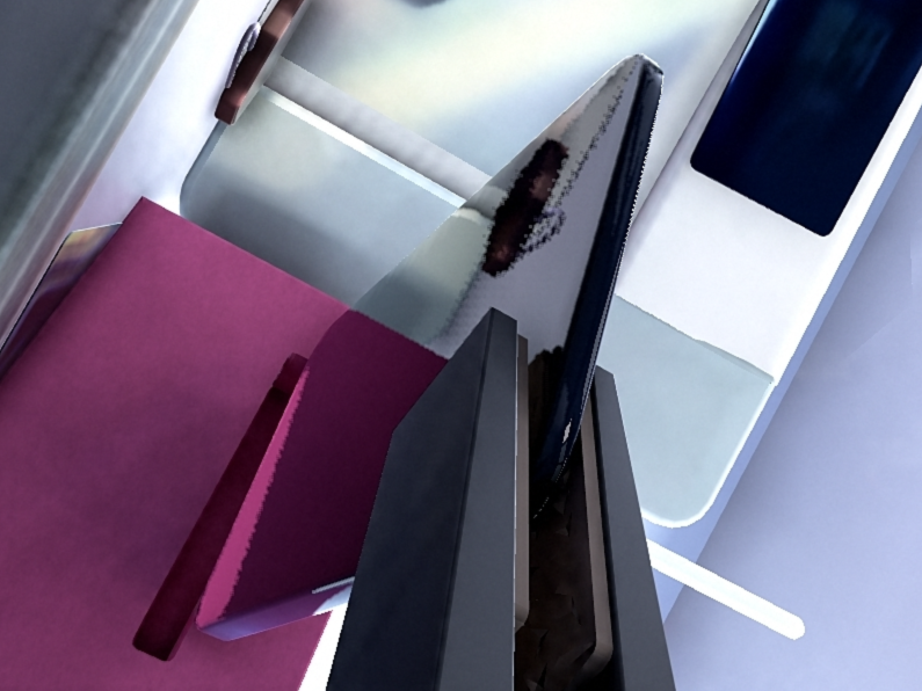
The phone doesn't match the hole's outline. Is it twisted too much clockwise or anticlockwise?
anticlockwise

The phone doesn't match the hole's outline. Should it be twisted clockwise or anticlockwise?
clockwise

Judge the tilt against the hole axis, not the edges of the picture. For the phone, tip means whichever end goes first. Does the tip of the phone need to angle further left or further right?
Further right

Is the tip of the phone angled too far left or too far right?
Too far left

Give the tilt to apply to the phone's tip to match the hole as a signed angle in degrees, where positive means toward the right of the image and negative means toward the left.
+5°

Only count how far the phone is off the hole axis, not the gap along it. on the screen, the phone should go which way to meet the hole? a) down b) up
a

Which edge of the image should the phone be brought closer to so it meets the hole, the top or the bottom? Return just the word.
bottom

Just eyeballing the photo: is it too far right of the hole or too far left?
It's too far right.

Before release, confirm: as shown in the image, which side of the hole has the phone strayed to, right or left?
Right

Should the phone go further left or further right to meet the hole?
left

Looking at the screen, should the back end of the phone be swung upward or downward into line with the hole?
upward

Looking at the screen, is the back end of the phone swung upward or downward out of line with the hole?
downward
